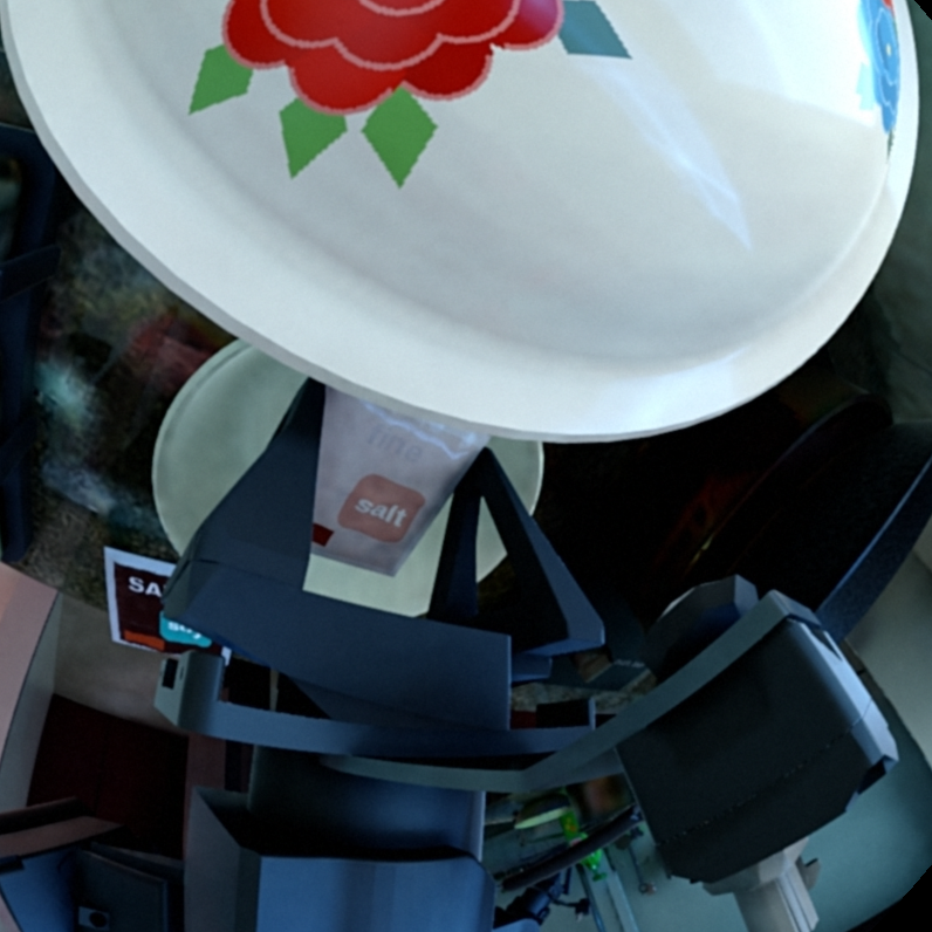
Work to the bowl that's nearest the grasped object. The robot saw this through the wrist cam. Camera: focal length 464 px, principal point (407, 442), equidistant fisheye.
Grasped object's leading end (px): (364, 485)
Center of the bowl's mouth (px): (352, 511)
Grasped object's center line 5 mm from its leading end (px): (367, 493)
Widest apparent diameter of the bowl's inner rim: 377 px
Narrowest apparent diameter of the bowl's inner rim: 303 px
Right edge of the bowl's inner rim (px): (536, 483)
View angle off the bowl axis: 40°
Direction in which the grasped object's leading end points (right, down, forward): [-0.23, -0.46, 0.86]
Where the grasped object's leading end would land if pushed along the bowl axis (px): (361, 466)
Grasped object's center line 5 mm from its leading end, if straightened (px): (366, 494)

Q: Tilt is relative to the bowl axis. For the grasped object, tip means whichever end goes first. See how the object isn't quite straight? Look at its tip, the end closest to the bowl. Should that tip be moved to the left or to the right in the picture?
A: Right

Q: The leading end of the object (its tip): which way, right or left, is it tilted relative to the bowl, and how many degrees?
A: Left, 4°

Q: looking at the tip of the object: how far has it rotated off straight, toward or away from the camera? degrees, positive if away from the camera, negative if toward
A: +4°

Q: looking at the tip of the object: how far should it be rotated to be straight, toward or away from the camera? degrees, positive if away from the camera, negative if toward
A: -4°

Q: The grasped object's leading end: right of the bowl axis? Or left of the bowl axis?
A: Right

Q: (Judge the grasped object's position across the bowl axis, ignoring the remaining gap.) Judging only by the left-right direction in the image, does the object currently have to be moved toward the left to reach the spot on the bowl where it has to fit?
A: Yes

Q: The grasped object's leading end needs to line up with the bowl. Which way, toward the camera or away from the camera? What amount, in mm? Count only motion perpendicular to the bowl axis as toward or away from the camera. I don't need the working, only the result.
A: Away, 20.9 mm
